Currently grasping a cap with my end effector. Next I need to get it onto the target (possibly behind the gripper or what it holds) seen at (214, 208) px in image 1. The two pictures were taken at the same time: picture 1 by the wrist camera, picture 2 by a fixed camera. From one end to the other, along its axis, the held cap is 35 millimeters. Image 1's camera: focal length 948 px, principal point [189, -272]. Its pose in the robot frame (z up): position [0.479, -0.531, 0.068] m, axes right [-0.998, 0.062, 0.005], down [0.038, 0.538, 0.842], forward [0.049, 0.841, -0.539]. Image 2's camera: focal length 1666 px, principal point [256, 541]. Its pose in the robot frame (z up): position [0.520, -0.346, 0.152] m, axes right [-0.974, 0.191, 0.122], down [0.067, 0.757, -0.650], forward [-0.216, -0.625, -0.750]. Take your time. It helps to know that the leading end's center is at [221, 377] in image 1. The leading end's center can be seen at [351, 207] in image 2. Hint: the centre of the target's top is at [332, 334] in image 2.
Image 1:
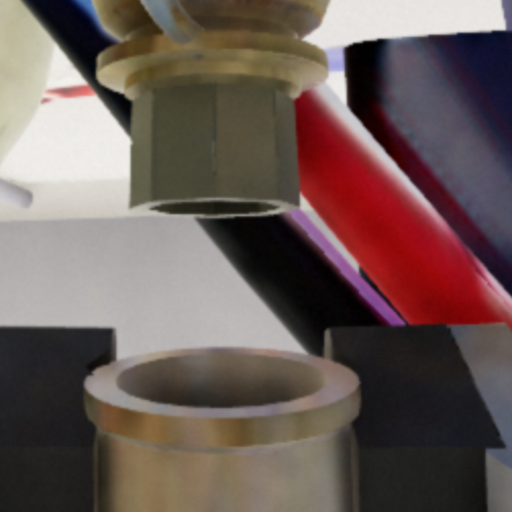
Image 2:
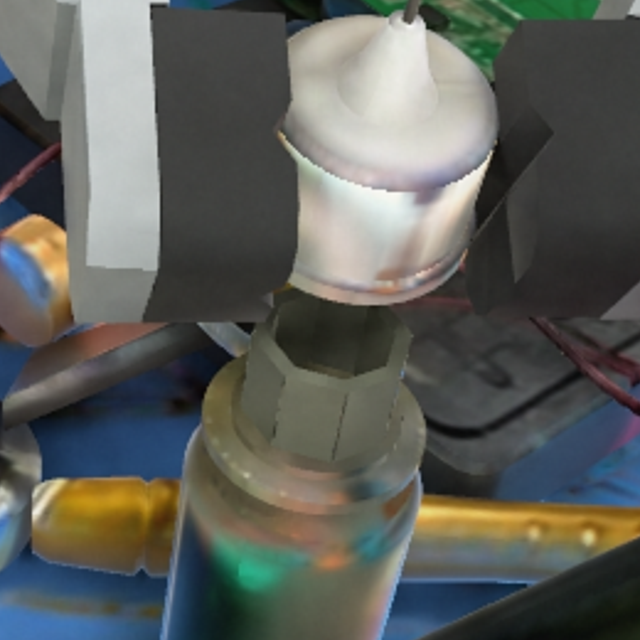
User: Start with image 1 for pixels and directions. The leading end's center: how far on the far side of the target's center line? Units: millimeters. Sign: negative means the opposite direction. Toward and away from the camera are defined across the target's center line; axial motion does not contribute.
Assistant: -2.7
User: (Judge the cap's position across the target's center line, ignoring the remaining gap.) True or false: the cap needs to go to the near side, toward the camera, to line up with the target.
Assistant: False
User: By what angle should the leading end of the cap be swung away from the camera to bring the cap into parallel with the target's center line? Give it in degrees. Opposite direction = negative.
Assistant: 10
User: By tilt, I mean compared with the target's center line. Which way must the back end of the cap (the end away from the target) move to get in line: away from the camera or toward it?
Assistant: Toward it
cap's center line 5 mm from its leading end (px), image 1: [223, 462]
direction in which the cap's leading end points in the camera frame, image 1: [-0.01, -0.93, 0.38]
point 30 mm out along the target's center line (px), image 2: [399, 17]
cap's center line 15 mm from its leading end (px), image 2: [393, 67]
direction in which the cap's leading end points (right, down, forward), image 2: [-0.15, 0.50, 0.85]
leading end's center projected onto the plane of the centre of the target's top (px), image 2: [330, 313]
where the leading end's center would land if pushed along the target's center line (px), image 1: [218, 204]
